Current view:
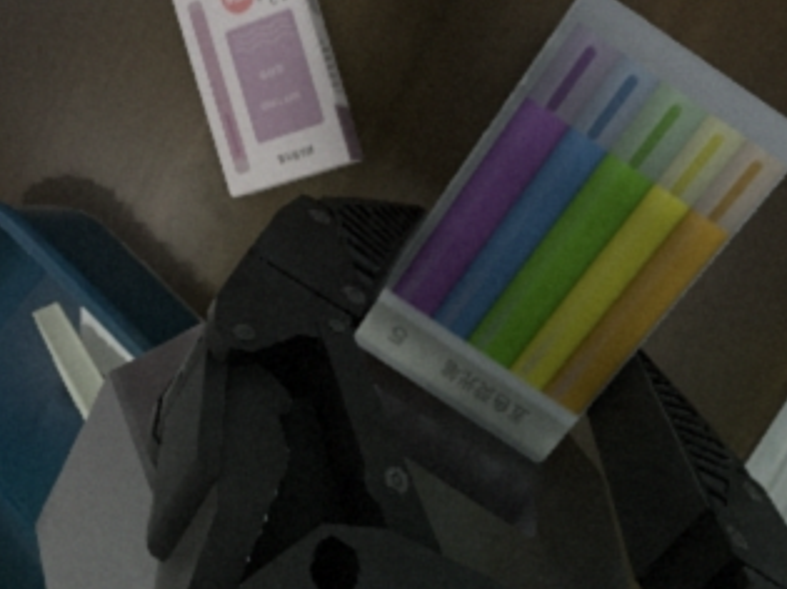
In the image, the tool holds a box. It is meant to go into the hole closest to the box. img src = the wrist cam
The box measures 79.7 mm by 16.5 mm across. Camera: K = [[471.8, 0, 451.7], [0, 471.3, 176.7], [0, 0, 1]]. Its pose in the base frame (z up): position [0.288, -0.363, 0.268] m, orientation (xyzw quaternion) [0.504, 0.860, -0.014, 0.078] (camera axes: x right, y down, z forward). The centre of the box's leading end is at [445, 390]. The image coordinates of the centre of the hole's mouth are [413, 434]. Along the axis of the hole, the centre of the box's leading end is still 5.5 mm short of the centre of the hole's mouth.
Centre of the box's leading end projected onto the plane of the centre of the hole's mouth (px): [437, 403]
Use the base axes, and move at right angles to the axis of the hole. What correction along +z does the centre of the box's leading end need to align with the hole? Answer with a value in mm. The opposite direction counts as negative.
+22.3
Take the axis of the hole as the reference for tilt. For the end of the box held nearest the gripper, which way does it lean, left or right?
right
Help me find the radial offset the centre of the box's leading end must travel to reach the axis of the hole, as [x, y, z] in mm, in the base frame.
[0.0, -4.0, 22.3]
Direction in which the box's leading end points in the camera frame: [-0.55, 0.81, 0.19]
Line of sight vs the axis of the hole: 56.4°
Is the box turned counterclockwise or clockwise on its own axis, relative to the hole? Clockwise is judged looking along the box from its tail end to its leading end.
Counterclockwise
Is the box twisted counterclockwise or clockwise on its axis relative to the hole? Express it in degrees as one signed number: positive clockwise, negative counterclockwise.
-6.6
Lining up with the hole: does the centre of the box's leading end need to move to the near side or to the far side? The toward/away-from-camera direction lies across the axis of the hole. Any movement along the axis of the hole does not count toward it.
Near side
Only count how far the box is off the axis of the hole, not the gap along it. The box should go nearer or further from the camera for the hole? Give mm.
Nearer, 22.6 mm.
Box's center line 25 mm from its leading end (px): [485, 337]
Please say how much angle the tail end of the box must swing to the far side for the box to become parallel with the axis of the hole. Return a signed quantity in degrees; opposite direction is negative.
+2.8
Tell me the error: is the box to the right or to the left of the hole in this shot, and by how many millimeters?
To the right, 1.7 millimeters
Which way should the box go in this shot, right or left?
It should go left.
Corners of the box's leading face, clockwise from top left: [358, 318], [535, 435], [539, 468], [345, 340]
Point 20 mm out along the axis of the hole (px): [444, 381]
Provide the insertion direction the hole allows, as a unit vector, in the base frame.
[1.00, 0.00, 0.00]
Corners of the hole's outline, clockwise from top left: [281, 377], [314, 346], [534, 486], [536, 542]
